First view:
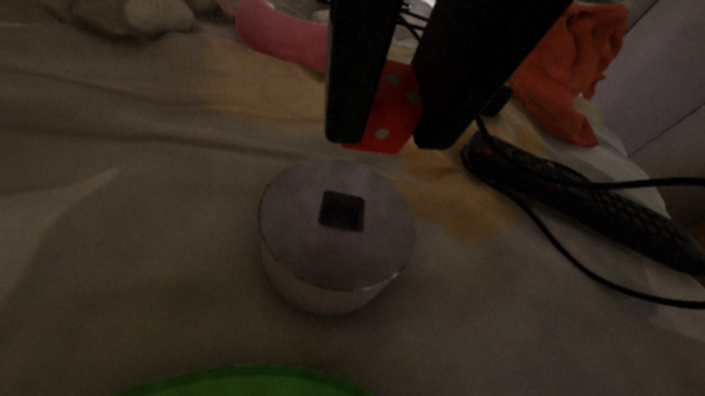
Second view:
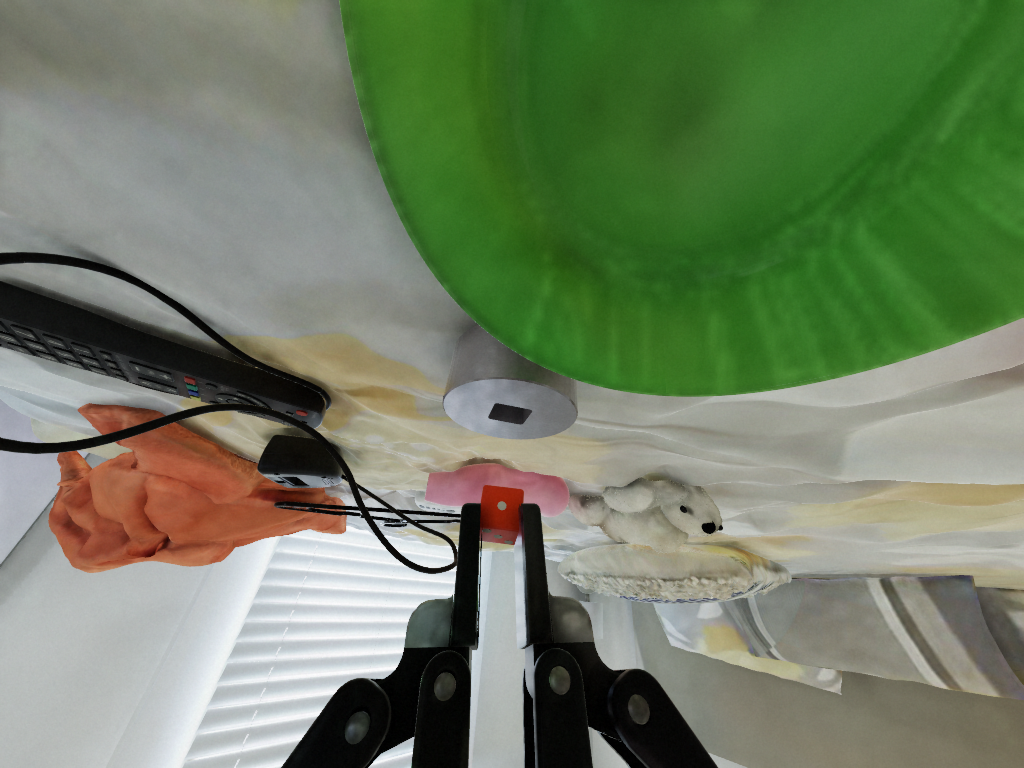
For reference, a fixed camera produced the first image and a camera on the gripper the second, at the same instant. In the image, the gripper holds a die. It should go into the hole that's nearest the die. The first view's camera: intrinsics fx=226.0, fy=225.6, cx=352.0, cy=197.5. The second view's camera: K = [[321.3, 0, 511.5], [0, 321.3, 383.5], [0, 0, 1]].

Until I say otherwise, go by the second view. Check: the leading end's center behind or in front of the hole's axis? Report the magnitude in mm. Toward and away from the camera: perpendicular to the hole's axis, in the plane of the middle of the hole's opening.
behind, 2.1 mm
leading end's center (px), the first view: [367, 130]
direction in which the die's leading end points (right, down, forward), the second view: [0.08, -0.70, 0.71]
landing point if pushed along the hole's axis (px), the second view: [510, 416]
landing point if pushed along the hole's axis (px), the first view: [341, 205]

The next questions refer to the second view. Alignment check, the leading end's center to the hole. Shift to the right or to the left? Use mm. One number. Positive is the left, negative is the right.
0.3
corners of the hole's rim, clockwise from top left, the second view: [494, 402], [533, 410], [522, 425], [487, 418]
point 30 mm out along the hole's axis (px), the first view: [366, 145]
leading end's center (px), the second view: [502, 494]

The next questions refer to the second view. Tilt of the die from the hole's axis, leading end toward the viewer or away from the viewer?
away
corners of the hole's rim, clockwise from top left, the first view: [324, 189], [364, 198], [363, 233], [317, 224]

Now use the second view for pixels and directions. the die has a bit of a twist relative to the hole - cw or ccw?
ccw

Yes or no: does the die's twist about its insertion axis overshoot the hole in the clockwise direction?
No
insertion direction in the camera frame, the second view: [0.08, -0.85, 0.52]
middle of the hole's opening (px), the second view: [509, 414]
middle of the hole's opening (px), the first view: [343, 210]

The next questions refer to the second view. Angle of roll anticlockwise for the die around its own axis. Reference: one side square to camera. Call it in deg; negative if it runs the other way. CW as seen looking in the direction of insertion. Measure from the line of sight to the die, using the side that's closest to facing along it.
-2
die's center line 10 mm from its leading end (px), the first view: [382, 100]
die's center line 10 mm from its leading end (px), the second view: [499, 520]
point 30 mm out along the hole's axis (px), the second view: [502, 484]
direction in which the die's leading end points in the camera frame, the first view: [-0.28, 0.42, 0.86]
